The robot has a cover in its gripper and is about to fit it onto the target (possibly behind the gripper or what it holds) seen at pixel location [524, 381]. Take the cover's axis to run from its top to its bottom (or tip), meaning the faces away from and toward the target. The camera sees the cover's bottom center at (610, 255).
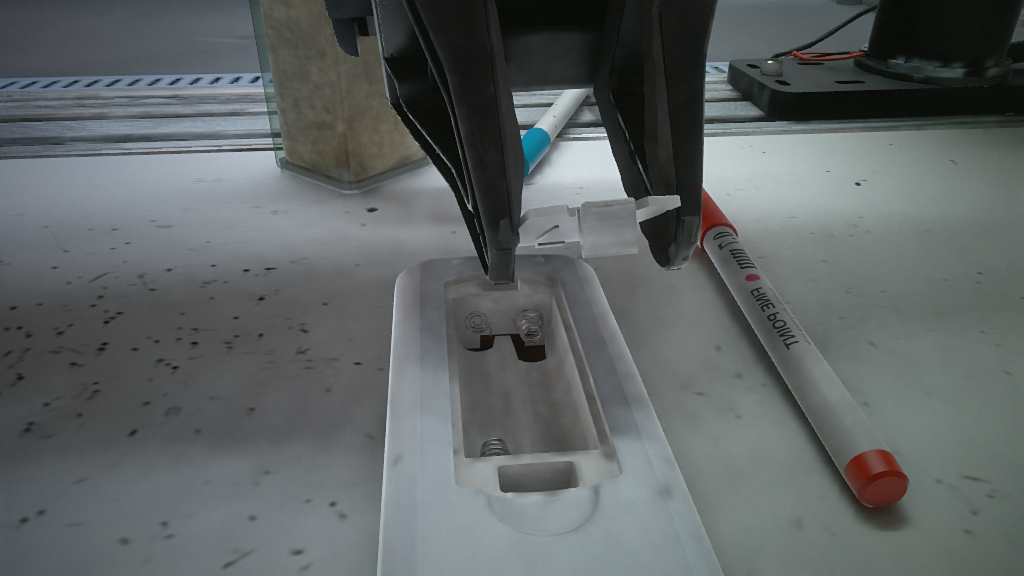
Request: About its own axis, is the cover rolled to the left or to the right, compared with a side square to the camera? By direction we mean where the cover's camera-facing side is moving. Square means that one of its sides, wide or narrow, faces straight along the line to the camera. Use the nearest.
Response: right
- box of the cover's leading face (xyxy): [582, 252, 639, 258]
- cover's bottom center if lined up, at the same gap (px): (526, 255)
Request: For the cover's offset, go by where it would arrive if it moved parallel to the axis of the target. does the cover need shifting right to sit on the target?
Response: no
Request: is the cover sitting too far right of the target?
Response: yes
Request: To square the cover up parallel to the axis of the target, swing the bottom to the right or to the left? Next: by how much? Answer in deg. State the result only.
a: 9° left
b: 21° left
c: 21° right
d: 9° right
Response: a
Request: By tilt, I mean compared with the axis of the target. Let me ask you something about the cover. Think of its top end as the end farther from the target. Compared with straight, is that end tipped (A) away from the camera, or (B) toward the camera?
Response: A
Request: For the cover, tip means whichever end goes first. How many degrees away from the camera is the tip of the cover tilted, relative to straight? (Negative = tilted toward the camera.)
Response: -30°
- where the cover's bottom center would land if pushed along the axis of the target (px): (599, 381)
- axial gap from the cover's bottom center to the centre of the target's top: 2.5 cm
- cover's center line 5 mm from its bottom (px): (607, 224)
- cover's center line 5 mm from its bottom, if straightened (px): (612, 227)
